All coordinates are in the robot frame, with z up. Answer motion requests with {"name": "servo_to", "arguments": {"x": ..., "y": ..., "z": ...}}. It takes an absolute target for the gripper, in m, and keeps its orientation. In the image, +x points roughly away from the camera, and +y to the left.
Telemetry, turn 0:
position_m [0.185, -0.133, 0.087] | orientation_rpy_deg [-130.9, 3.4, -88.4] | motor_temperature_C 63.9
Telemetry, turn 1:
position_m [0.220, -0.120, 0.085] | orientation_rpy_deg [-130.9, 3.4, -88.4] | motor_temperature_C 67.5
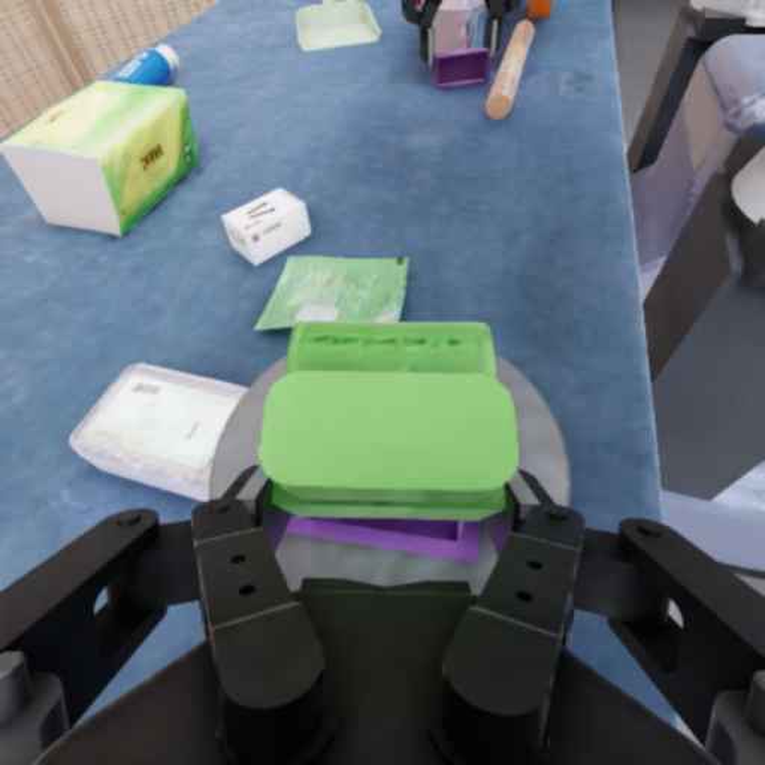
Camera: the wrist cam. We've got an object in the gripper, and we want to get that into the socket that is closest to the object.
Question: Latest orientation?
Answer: [-130.9, 3.4, -88.4]
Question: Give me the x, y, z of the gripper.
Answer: [0.220, -0.120, 0.085]
